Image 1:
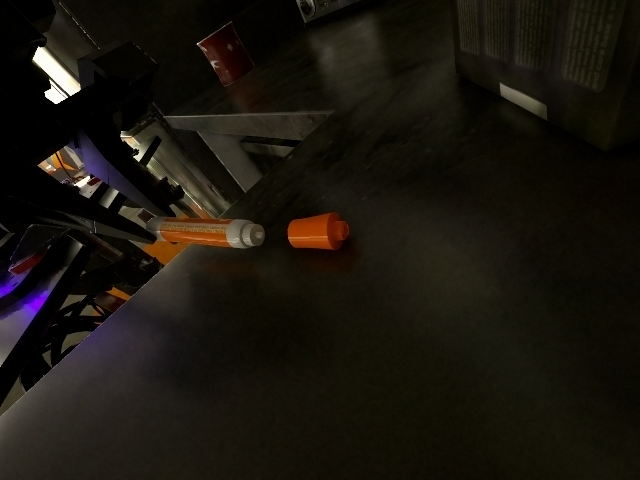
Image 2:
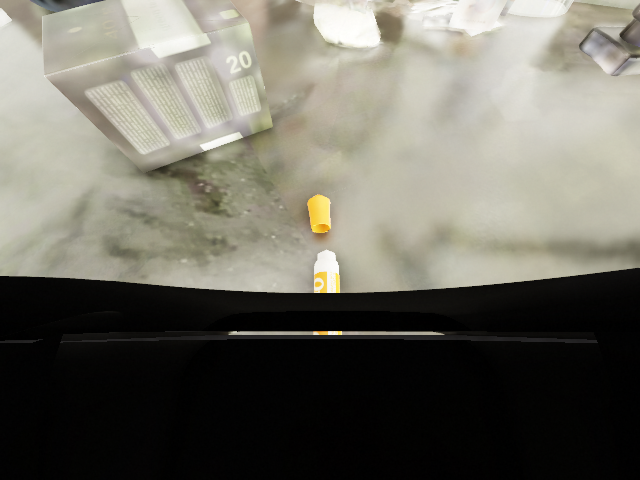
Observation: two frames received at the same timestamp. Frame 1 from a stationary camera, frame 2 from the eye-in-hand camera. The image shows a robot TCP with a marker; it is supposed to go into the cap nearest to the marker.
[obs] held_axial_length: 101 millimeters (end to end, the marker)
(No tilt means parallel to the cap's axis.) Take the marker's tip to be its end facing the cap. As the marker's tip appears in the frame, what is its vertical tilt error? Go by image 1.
Tip tilted down

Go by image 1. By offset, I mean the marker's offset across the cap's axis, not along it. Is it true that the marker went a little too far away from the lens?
No
